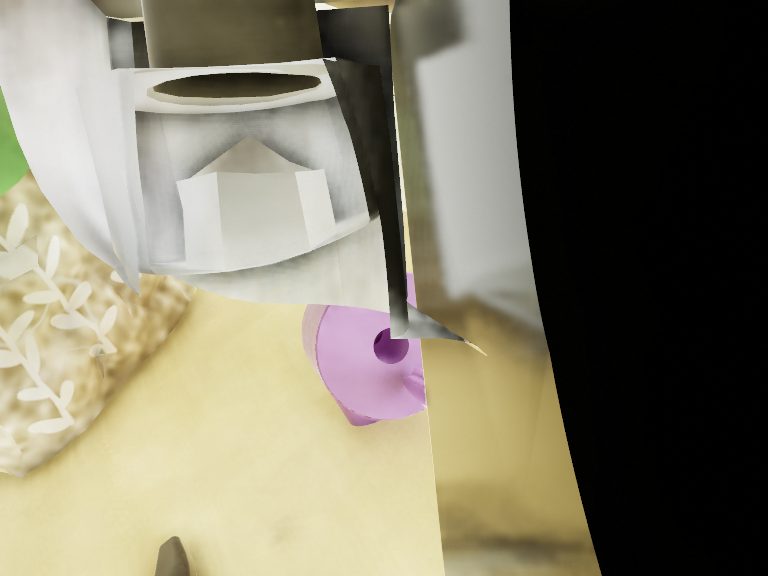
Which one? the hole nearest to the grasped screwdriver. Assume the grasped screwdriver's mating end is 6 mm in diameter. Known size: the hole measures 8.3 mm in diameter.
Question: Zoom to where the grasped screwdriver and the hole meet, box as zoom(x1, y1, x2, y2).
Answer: zoom(300, 300, 460, 460)
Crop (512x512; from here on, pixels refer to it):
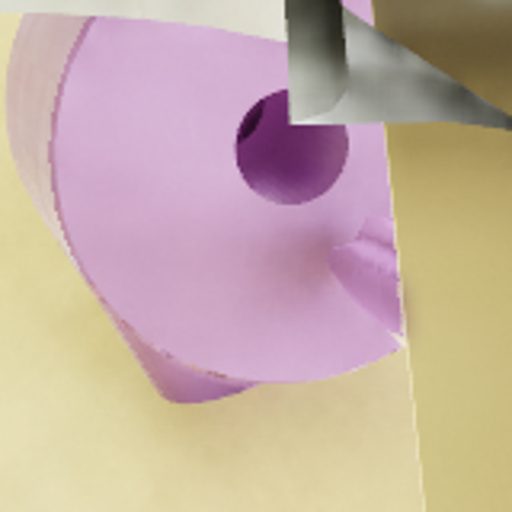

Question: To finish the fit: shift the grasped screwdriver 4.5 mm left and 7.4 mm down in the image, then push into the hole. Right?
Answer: No. That move goes the wrong way. Swing the grasped screwdriver's tail end 6° right and 5° down in the image, pivoting on its leading end. Move the grasped screwdriver 4.5 mm left and 7.4 mm up in the image. Then slide it straight in.

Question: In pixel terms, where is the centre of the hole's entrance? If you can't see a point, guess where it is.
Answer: [292, 146]

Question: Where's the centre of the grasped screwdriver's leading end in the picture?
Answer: [361, 252]

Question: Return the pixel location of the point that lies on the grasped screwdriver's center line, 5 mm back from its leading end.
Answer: [373, 261]

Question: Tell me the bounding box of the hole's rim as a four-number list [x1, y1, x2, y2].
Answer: [235, 88, 348, 205]

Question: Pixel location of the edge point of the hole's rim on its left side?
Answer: [234, 148]

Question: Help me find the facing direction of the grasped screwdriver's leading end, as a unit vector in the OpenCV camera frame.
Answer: [-0.12, 0.02, 0.99]

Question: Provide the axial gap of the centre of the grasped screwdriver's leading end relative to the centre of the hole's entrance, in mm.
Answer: 2.2

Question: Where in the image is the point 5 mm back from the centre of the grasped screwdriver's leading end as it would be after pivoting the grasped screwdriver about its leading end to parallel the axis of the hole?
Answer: [381, 267]

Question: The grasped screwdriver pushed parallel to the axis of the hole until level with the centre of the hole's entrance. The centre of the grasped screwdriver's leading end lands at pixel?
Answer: [352, 247]

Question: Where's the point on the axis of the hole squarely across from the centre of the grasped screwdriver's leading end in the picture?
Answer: [299, 151]
